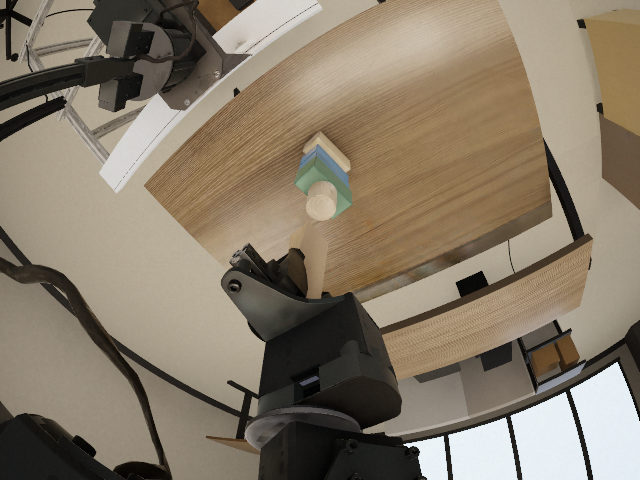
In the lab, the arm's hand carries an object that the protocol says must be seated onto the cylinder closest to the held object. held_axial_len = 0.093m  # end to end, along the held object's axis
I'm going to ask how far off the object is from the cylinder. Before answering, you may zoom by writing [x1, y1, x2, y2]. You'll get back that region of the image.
[220, 180, 370, 330]
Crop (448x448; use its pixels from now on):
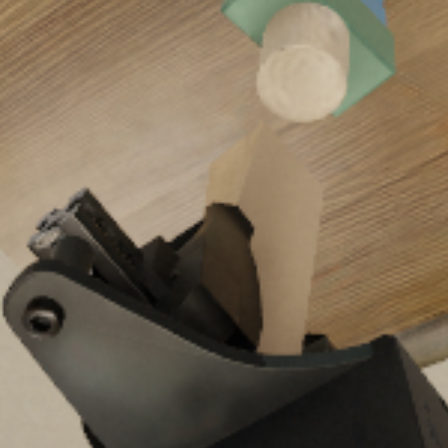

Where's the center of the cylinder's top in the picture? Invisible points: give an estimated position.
(301, 85)

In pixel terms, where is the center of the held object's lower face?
(269, 173)

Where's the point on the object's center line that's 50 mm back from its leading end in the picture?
(259, 262)

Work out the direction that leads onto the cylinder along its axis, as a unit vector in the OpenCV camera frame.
[0.06, -0.62, 0.79]

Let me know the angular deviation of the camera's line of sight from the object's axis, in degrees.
25 deg

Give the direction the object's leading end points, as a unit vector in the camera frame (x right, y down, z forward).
[0.02, -0.43, 0.90]

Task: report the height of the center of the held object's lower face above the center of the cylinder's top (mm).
36.8 mm

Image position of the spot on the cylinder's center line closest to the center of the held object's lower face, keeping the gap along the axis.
(293, 153)

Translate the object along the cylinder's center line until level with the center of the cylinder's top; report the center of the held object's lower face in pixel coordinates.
(280, 104)

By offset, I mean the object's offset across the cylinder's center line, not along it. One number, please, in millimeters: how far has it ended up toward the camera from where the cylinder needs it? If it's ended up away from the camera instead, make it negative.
-8.1 mm

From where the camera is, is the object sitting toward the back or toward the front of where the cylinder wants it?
back

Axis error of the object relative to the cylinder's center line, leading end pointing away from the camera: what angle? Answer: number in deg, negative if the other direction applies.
13

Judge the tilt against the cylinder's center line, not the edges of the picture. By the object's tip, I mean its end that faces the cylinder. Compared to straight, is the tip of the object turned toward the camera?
No

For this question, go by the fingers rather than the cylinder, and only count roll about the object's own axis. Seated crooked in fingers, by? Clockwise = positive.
-6°
